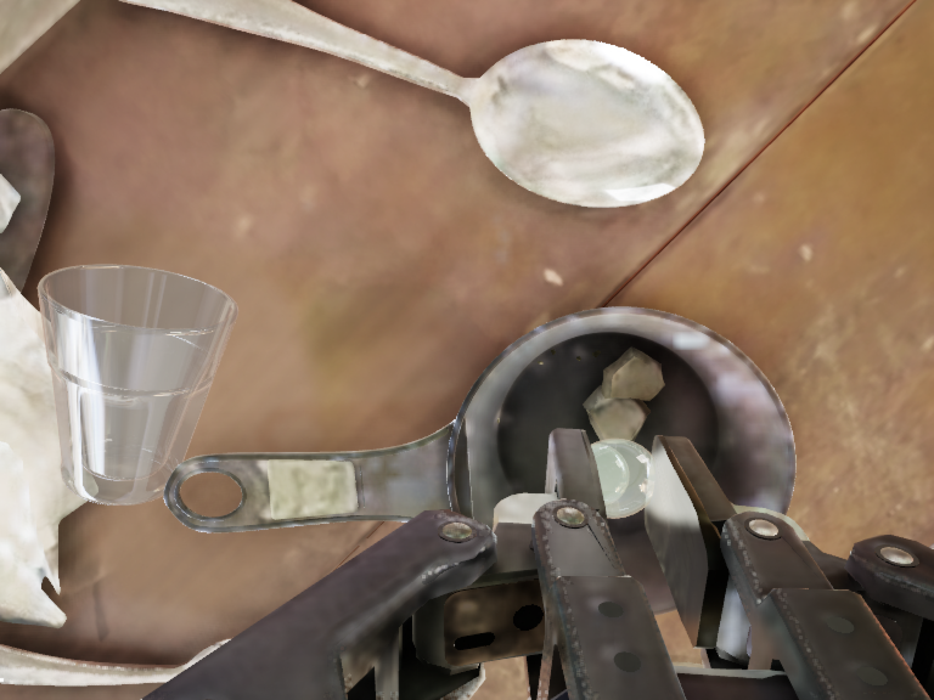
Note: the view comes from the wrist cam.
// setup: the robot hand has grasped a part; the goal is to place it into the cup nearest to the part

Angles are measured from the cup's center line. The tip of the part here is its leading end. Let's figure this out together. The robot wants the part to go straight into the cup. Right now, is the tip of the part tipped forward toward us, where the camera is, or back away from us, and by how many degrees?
Forward toward us, 19 degrees.

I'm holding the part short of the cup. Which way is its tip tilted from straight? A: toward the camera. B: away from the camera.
A

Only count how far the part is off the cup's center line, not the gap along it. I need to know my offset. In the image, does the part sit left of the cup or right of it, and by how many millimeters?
Left of it, 1.4 mm

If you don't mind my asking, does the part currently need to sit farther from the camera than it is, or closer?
farther

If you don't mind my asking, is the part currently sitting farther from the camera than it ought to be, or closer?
closer
